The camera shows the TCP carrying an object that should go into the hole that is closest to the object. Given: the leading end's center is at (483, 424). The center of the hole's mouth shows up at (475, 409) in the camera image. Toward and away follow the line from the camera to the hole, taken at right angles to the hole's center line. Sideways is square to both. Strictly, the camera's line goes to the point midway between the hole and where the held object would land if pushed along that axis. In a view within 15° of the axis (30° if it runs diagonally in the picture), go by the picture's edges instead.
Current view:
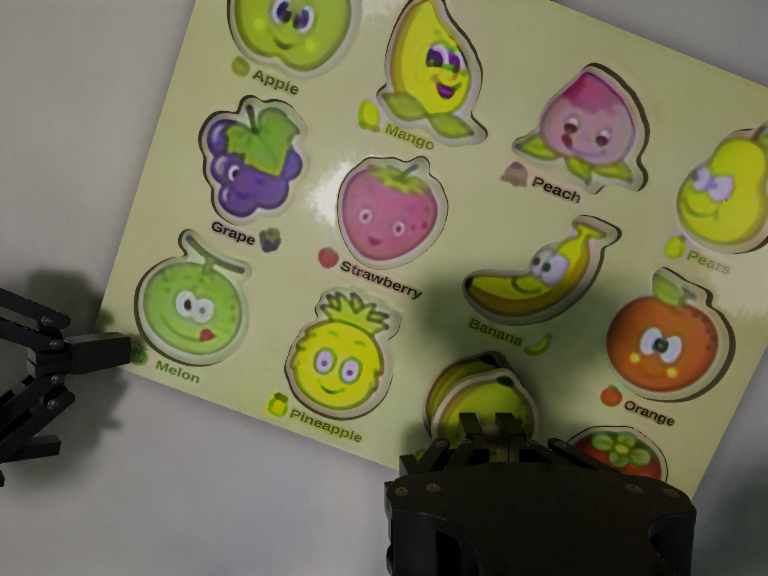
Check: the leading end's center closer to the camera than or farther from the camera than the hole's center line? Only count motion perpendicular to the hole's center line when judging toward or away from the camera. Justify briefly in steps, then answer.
Leading end at (483, 424), hole at (475, 409)
Gap along the axis ≈ 4.2 mm
Pushed straight in, it lands at (481, 420)
Its miss has a component of 12.3 px farther from the camera
Scale that way ≈ 2.01 px/mm
Offset = 12.3 / 2.01 = 6.1 mm
So: Farther
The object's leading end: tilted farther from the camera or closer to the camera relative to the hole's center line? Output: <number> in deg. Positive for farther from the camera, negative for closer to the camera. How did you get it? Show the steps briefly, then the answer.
If it were straight, the object would be seen about 27° from end-on
It's seen about 31° from end-on
Its tail end leans 31 - 27 = 4° farther from the camera, so its leading end points closer to the camera
So: -4
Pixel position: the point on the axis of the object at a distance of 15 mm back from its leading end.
(491, 441)
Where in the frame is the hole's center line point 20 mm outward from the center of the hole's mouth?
(485, 427)
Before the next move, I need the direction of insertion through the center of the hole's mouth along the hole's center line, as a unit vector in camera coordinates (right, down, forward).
[0.01, -0.10, 0.99]
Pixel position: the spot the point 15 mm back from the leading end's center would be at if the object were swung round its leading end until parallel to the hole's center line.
(491, 439)
